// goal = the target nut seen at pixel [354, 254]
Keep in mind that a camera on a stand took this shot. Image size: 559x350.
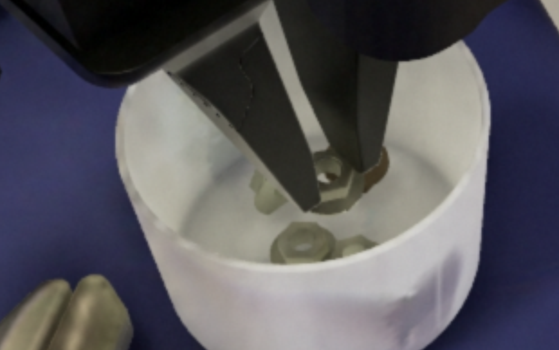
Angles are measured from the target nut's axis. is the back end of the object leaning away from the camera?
no
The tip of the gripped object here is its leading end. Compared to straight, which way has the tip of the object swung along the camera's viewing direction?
Away from the camera
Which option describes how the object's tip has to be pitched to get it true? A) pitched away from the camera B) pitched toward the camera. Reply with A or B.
B
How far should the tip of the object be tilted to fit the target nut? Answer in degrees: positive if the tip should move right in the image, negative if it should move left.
+4°
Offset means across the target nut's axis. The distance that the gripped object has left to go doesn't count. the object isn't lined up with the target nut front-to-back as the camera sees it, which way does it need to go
forward, toward the camera
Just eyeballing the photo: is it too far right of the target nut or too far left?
It's too far left.
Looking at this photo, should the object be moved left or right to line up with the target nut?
It should be moved right.
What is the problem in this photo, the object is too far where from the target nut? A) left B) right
A
